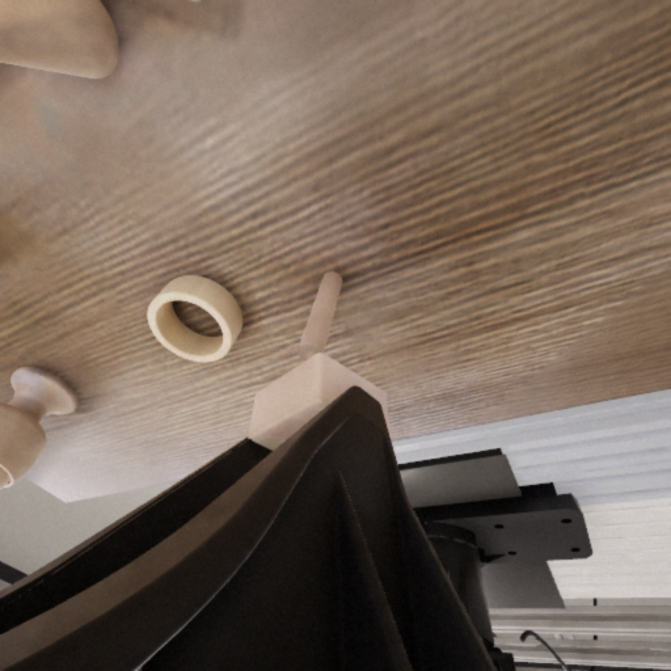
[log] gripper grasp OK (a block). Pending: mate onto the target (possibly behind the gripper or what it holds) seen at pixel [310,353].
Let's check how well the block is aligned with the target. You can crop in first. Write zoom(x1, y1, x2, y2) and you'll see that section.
zoom(200, 290, 430, 520)
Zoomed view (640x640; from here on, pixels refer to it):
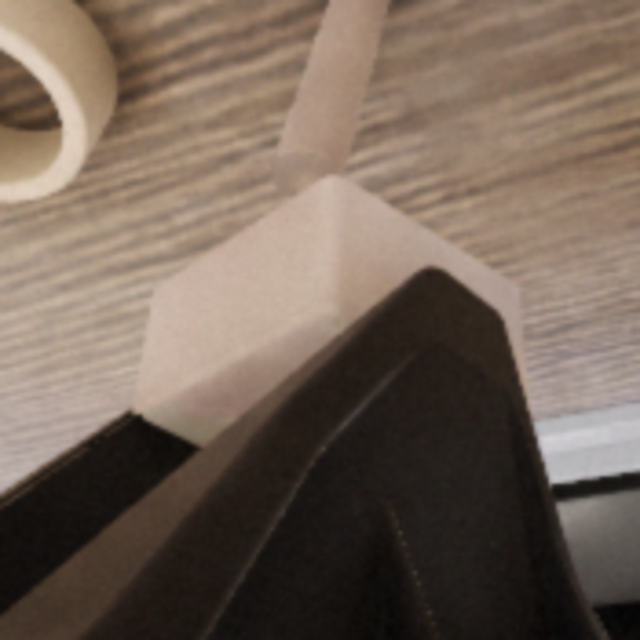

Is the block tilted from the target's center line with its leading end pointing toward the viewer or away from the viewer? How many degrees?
8° toward

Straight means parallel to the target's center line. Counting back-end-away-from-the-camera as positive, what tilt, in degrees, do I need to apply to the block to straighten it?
-8 degrees

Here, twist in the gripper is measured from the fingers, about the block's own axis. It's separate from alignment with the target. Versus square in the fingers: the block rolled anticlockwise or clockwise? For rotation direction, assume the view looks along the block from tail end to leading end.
anticlockwise

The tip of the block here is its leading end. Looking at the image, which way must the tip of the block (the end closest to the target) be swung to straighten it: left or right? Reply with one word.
right

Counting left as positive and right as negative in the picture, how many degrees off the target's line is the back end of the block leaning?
-10°
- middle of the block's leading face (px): (335,288)
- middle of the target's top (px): (305,177)
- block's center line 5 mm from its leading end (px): (334,328)
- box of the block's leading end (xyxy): [148, 168, 524, 380]
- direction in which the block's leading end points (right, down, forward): [0.01, -0.74, 0.67]
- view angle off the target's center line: 43°
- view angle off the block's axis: 57°
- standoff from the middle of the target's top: 14.3 mm
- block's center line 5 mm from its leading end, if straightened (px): (327,323)
